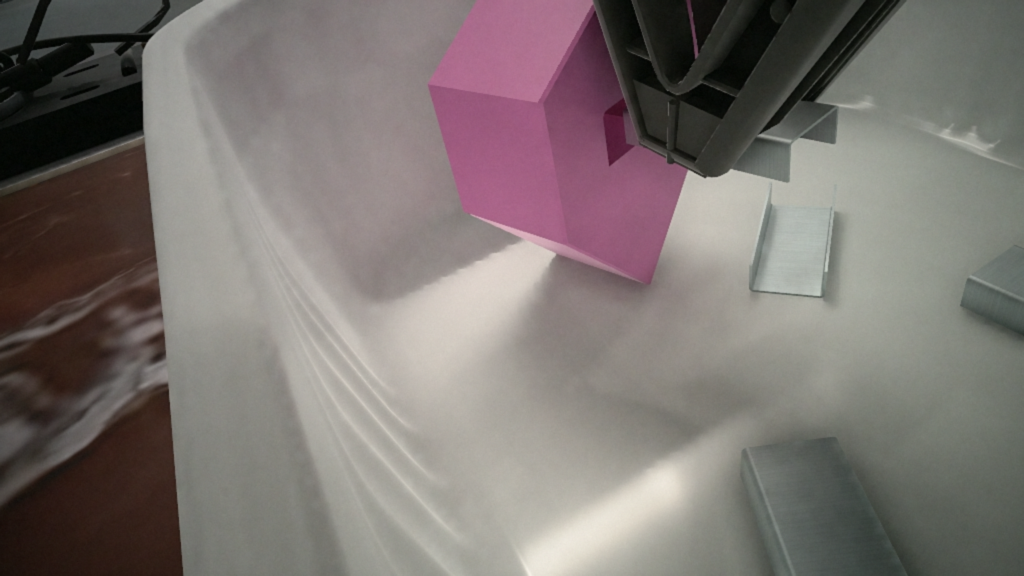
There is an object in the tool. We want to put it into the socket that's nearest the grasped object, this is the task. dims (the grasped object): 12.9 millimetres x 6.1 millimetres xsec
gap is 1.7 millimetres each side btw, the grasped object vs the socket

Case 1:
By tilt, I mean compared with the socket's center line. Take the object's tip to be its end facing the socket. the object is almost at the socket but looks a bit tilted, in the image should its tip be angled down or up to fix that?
its tip should be angled down.
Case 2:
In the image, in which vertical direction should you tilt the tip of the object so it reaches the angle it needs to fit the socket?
Down
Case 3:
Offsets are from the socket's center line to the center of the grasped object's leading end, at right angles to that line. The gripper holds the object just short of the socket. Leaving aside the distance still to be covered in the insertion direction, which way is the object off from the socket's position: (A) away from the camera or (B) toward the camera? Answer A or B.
A
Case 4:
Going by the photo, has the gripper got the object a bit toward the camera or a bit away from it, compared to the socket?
A bit away from the camera, 2.6 mm.
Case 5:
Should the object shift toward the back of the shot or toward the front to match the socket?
Toward the front
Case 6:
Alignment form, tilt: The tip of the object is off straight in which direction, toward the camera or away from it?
The tip is off straight by 5.4° away from the camera.
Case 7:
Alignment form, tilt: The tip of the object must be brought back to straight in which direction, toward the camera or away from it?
The tip must be brought back 5.4° toward the camera.
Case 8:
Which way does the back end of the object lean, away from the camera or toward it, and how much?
Toward the camera, 5.4 degrees.
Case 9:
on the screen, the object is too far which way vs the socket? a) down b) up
b
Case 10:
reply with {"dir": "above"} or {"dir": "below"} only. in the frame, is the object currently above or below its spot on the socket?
{"dir": "above"}
